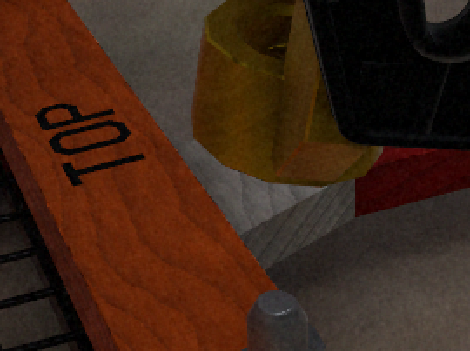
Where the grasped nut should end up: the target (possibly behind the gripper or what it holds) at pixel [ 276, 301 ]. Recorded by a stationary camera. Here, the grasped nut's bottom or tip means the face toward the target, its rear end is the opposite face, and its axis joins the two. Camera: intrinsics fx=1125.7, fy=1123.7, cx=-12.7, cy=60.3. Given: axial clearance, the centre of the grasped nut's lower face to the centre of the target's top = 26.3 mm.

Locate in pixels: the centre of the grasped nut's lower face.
(283, 135)
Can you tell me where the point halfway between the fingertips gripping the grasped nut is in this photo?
(353, 9)
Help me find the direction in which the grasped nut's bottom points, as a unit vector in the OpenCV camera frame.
[-0.03, 0.87, 0.48]
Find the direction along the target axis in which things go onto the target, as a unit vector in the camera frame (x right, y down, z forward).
[0.15, 0.88, 0.44]
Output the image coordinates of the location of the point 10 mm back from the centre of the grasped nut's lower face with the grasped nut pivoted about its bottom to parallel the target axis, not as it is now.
(281, 63)
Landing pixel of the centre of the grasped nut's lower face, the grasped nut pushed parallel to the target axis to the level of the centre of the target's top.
(289, 306)
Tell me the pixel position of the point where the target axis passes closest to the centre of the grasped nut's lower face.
(269, 132)
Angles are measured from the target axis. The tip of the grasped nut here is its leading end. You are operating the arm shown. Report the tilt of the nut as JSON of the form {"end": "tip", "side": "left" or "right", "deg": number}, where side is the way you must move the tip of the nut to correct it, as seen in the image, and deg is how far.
{"end": "tip", "side": "right", "deg": 10}
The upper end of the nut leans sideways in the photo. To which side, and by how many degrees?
Right, 10°
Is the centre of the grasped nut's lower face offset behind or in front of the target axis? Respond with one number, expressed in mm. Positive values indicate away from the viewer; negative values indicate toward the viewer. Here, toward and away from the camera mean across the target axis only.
-0.9
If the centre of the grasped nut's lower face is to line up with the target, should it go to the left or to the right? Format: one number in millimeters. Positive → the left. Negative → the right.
1.6
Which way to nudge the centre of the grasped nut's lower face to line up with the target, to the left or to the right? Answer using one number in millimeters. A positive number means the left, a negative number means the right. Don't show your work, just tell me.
1.6
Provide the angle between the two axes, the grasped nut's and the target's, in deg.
10
